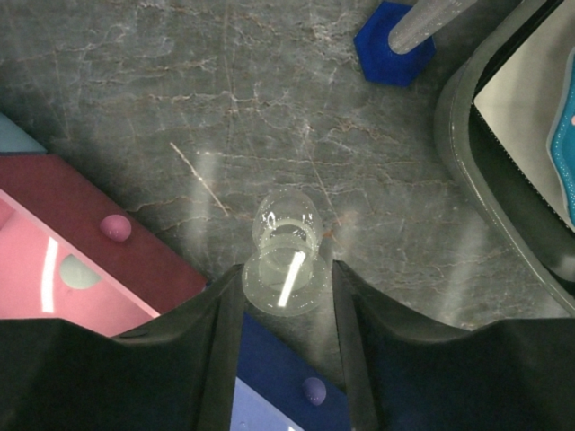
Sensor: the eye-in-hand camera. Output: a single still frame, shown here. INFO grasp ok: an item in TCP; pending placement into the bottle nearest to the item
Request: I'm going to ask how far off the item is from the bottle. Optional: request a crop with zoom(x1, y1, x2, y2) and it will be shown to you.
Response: zoom(240, 160, 370, 290)
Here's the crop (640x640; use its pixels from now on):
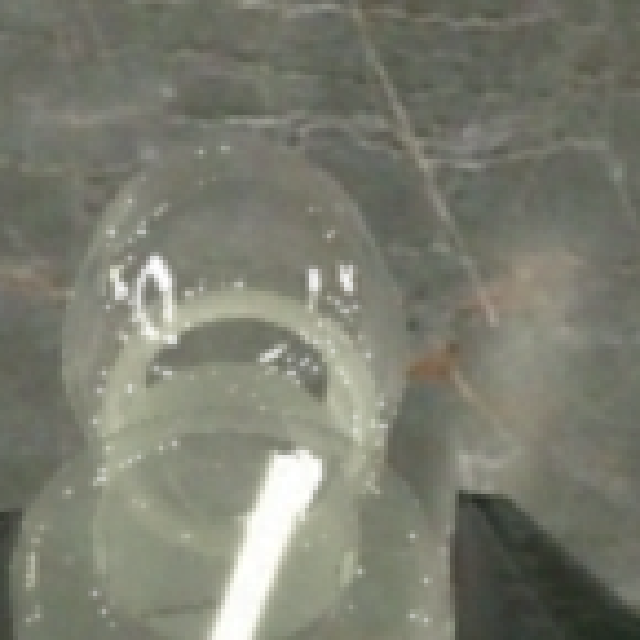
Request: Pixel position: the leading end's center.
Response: [225, 459]
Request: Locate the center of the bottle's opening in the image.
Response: [239, 425]
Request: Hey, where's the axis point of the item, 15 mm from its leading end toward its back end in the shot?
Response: [226, 549]
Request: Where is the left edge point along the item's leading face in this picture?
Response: [112, 463]
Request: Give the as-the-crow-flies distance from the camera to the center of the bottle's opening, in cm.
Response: 18.4 cm
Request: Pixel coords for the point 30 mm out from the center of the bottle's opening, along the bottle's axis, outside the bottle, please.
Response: [245, 519]
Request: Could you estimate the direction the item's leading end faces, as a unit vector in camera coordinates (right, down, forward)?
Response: [-0.01, -0.45, 0.89]
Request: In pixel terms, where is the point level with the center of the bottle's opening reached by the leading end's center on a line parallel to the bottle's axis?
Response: [223, 400]
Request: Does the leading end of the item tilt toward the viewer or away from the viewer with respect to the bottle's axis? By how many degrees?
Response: toward, 15 degrees
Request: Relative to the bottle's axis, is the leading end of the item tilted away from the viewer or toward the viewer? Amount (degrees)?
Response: toward, 15 degrees
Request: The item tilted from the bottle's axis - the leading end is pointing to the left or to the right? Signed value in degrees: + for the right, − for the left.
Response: +1
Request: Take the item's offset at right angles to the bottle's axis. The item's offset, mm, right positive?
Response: -2 mm
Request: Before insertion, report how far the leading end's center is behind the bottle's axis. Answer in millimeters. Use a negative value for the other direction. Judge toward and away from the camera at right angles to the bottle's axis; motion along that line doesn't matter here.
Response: -3
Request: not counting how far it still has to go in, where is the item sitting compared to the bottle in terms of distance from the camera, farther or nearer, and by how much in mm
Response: nearer, 3 mm
